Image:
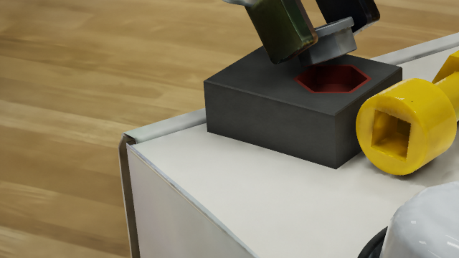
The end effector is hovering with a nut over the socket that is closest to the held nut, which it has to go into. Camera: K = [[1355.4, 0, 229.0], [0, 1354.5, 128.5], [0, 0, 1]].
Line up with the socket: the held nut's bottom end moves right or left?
Right
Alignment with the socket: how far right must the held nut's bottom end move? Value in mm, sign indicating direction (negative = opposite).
0.7
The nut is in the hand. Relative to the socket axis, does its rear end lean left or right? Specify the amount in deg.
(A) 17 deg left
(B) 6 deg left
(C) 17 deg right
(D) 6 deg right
A
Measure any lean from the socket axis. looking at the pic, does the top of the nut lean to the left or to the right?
left
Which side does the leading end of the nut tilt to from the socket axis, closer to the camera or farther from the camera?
Closer
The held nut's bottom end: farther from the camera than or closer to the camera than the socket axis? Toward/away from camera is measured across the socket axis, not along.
Farther
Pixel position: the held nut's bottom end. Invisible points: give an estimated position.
(329, 58)
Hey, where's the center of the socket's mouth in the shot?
(332, 78)
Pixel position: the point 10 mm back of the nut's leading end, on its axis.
(320, 32)
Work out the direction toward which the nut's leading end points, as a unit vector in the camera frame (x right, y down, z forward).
[0.32, 0.94, 0.07]
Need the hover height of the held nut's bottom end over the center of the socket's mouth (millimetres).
6.3 mm
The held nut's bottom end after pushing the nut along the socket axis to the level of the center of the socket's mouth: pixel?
(330, 74)
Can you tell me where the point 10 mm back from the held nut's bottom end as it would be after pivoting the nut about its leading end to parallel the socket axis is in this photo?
(328, 32)
